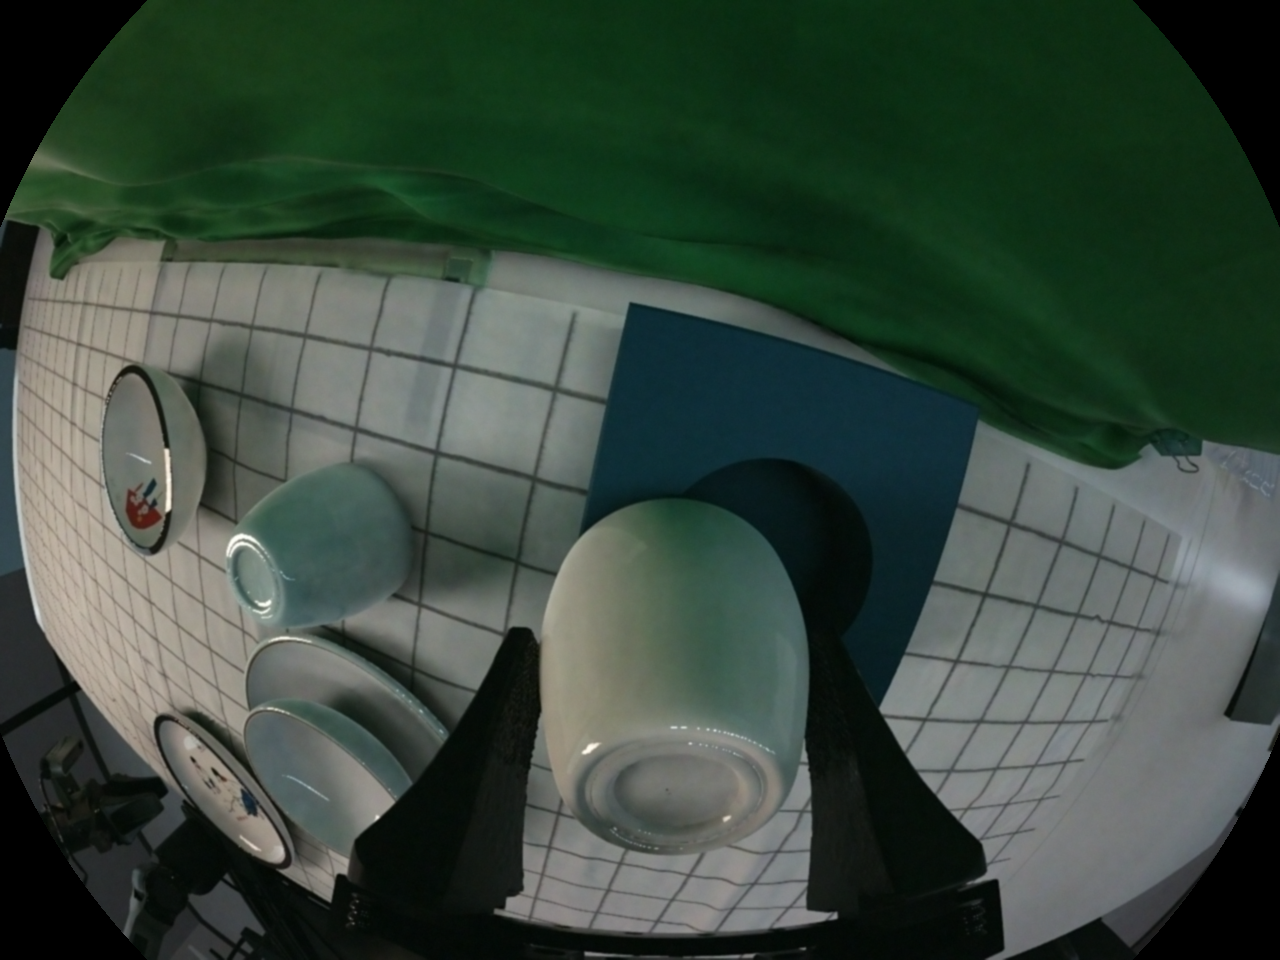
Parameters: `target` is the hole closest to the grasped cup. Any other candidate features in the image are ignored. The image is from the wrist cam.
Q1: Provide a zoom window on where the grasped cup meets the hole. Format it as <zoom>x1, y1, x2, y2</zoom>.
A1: <zoom>370, 290, 1010, 930</zoom>
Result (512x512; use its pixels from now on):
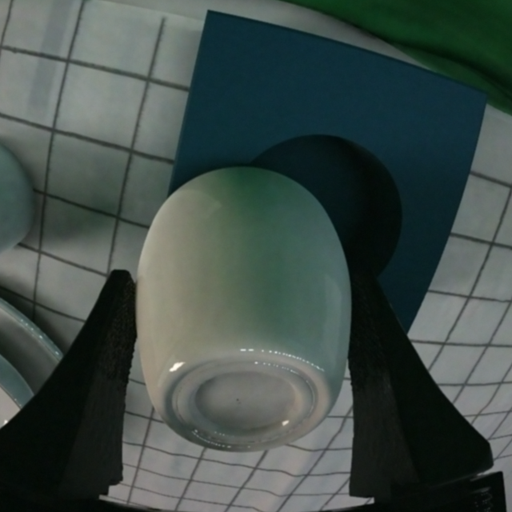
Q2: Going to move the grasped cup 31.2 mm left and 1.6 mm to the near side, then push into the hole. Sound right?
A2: Not yet. That move goes the wrong way. Swing the grasped cup's tail end 4 deg to the near side, pivoting on its leading end. Shift the grasped cup 31.2 mm right and 1.6 mm to the near side. Then guide it straight in.
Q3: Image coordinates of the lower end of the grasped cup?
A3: [240, 257]
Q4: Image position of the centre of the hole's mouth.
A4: [314, 230]
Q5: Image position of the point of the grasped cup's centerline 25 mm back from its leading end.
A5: [241, 292]
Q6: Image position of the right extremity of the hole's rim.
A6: [401, 203]
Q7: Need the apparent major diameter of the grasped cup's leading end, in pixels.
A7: 186
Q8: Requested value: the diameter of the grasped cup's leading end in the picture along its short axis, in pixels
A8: 164
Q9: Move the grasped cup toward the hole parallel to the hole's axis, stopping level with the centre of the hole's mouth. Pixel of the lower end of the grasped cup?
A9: [240, 254]
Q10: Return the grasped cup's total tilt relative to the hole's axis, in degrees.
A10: 4
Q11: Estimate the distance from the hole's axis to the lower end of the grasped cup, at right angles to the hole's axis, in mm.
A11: 31.2
